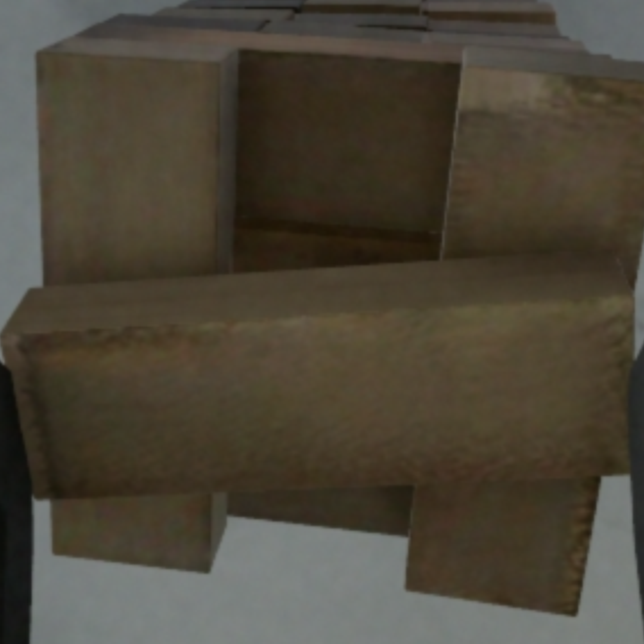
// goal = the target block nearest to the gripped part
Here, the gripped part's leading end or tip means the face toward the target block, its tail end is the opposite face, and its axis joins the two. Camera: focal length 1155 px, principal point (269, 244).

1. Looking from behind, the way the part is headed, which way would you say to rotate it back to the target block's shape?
Clockwise.
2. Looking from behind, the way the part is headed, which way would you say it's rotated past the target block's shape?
Counterclockwise.
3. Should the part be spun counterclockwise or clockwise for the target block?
Clockwise
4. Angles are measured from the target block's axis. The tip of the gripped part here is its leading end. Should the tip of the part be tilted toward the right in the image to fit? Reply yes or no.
yes
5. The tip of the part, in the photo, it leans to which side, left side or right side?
left
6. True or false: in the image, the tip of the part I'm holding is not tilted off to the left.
False
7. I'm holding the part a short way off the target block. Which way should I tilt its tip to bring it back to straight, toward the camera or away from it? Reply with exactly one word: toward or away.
away
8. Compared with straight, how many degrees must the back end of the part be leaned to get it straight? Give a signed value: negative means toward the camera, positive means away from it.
-2.5°
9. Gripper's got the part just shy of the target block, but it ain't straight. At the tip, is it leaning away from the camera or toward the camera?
Toward
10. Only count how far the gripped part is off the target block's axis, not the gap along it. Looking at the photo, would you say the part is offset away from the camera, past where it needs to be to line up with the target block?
No
